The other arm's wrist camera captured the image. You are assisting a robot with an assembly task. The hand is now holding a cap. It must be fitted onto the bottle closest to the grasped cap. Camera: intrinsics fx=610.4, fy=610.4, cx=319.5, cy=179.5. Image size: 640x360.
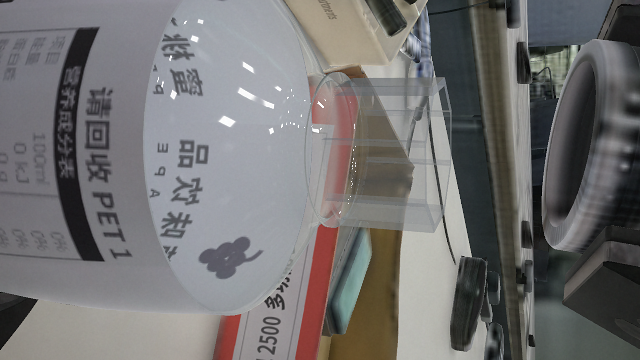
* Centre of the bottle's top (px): (440, 155)
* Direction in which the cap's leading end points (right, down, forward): [-0.97, -0.16, 0.16]
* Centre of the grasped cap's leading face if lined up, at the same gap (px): (567, 159)
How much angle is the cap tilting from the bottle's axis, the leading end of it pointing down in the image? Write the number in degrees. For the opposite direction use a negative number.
-7.0
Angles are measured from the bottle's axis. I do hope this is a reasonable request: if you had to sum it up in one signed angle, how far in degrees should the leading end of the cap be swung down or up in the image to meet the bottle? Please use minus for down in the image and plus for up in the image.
-7.0°
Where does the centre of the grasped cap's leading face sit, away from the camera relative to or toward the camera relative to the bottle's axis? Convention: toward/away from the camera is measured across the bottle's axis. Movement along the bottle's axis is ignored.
Toward
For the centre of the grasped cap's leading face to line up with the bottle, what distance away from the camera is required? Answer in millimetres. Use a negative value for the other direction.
+3.3
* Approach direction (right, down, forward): [-0.93, -0.05, 0.36]
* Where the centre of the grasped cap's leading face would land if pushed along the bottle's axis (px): (437, 142)
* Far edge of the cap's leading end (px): (547, 143)
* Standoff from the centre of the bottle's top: 19.9 mm
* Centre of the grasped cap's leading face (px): (568, 145)
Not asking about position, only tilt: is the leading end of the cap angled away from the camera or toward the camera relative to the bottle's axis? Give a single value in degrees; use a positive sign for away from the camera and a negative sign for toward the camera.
-11.9
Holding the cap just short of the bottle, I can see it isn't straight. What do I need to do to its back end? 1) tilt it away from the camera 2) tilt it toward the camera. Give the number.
2
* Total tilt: 13.8°
